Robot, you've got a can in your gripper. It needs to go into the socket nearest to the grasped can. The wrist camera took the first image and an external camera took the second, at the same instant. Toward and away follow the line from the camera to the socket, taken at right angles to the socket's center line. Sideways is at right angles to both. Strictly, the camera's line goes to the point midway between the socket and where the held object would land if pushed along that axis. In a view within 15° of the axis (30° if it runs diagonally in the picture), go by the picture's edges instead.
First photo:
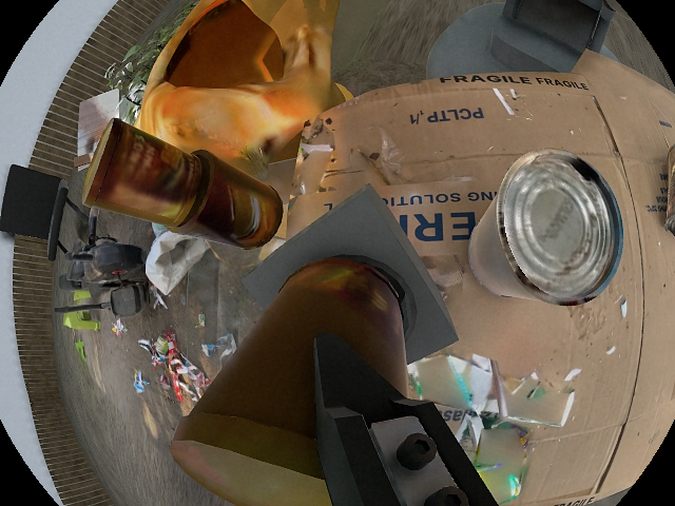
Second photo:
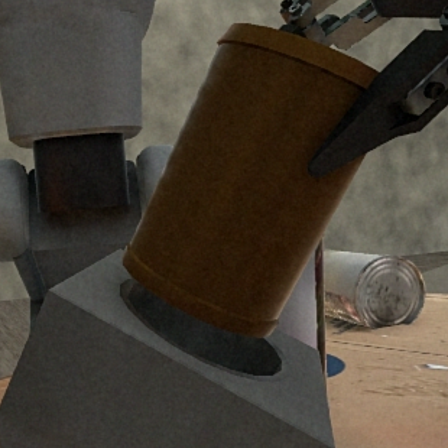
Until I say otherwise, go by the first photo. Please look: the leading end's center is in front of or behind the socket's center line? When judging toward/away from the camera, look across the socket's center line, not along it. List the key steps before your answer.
The first photo: leading end at [339, 314], socket at [351, 315]
The second photo: leading end at [194, 293], socket at [203, 324]
Let g be the gap along the axis, d the offset away from the first photo's camera, and s the offset to the right in the first photo
s ≈ -7.1 mm
In the first photo it looks 0.7 mm out along the axis: 0.56 g + 0.83 d + 0.03 s = 0.7
In the second photo it looks 9.9 mm out along the axis: 0.95 g - 0.23 d + 0.22 s = 9.9
Solving: g = 10.6 mm, d = -6.1 mm
Answer: in front
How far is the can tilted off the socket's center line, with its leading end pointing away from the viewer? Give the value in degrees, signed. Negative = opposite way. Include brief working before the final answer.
If it were straight, the can would be seen about 34° from end-on
It's seen about 33° from end-on
Its back end leans 34 - 33 = 1° toward the viewer, so its leading end points away from the viewer
Answer: +1
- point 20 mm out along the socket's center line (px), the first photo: [347, 334]
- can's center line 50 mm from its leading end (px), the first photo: [322, 376]
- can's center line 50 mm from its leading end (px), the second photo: [246, 190]
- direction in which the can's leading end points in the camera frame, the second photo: [-0.38, 0.89, 0.24]
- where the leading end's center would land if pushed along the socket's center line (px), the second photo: [184, 314]
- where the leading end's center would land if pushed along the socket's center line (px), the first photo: [342, 304]
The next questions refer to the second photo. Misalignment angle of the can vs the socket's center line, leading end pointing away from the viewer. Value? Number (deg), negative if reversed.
-1
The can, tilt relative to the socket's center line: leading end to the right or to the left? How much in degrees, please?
0 deg
